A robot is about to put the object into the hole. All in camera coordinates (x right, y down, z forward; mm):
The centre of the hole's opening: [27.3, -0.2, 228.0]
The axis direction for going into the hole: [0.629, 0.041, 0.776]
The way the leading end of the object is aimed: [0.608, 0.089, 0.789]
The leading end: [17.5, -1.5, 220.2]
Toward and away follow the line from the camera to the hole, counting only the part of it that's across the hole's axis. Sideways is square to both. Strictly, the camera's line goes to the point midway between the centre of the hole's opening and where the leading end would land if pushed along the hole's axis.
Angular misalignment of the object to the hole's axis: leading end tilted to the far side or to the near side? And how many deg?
Far side, 1°
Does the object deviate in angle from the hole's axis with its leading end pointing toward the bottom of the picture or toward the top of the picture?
Down
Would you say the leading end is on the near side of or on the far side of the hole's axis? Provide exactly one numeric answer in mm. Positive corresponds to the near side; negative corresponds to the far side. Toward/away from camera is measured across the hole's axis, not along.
-2.7
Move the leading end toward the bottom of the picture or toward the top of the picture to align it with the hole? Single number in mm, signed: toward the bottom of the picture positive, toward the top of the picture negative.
0.6
